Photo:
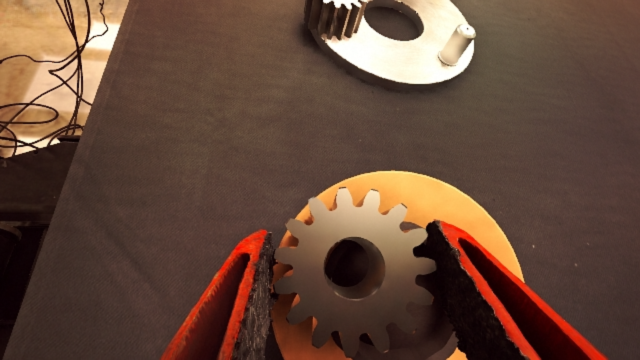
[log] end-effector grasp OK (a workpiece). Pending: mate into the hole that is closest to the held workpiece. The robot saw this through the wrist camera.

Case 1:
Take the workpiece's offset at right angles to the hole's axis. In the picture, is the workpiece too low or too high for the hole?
It's too high in the picture.

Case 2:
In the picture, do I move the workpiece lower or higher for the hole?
Move it lower in the picture.

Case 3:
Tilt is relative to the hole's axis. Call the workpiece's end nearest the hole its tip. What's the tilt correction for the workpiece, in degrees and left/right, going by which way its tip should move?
5° right

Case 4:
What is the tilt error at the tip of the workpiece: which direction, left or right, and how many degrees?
Left, 5°

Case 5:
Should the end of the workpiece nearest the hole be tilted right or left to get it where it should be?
right

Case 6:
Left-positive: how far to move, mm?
-15.8 mm

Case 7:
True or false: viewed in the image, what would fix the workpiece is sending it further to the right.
True
